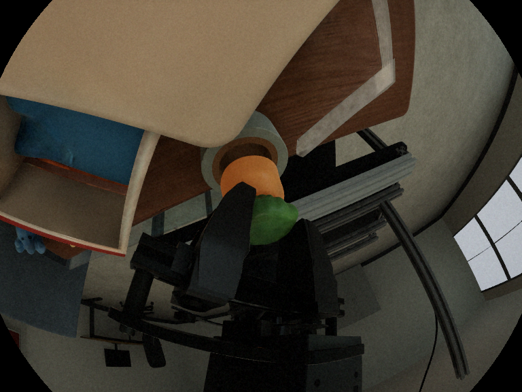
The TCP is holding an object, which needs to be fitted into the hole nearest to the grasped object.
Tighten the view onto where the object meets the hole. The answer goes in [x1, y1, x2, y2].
[130, 40, 350, 260]
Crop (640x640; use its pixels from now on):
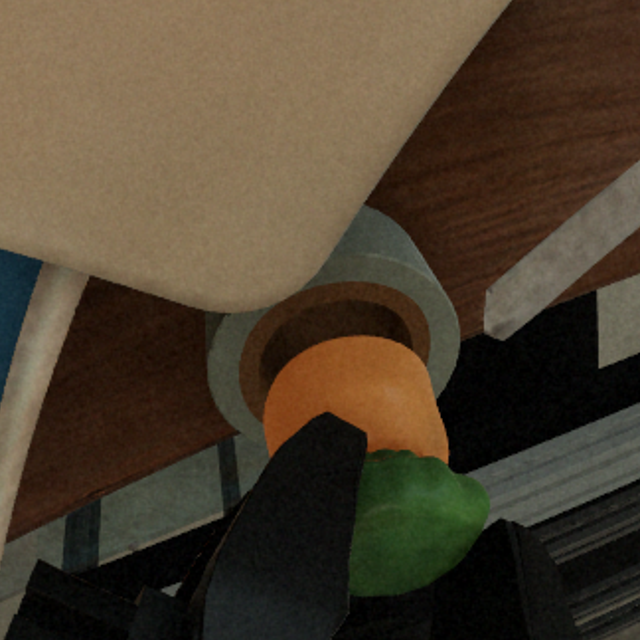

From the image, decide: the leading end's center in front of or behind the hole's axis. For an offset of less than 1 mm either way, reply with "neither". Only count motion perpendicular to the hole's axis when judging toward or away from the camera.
In front

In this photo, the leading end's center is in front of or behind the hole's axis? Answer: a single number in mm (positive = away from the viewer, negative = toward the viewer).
-8

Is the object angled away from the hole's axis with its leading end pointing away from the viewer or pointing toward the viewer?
Away

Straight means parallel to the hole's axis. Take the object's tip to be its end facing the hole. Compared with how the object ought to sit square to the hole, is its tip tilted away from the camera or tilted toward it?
Away from the camera

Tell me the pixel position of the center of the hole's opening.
(338,368)

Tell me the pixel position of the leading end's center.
(350,412)

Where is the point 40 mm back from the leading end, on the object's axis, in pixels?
(396,548)

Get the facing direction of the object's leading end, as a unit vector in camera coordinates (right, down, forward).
[-0.23, -0.62, 0.75]

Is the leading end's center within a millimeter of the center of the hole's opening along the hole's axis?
No

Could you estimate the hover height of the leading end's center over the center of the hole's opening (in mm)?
24 mm

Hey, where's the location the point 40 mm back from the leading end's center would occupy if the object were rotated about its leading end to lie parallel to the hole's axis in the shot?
(399,568)

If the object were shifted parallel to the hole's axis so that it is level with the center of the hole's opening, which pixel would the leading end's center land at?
(329,346)
